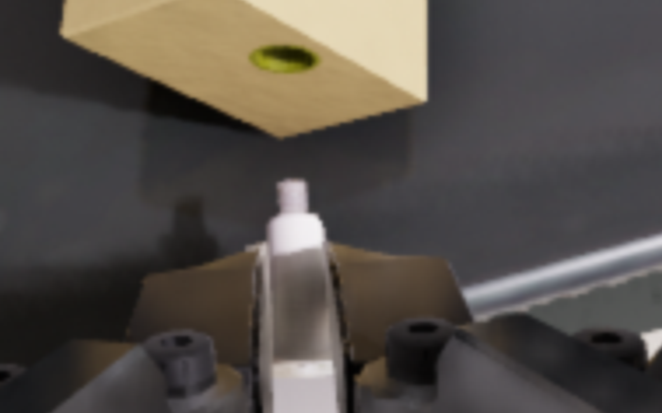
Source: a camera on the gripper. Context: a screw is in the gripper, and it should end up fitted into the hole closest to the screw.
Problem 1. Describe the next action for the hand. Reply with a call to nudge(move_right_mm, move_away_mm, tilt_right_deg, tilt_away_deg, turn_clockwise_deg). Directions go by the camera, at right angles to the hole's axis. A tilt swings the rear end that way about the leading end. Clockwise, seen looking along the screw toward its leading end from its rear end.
nudge(-1.6, -2.4, -5, 0, 0)
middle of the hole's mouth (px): (284, 59)
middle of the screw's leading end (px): (291, 182)
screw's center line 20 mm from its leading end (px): (300, 340)
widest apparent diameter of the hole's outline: 60 px
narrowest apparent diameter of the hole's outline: 24 px
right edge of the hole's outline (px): (314, 60)
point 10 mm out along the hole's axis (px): (281, 129)
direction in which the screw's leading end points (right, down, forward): [-0.06, -0.87, 0.49]
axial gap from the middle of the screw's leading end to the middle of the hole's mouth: 16.3 mm
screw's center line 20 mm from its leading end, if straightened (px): (285, 340)
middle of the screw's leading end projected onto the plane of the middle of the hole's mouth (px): (296, 66)
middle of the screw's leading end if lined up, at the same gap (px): (279, 175)
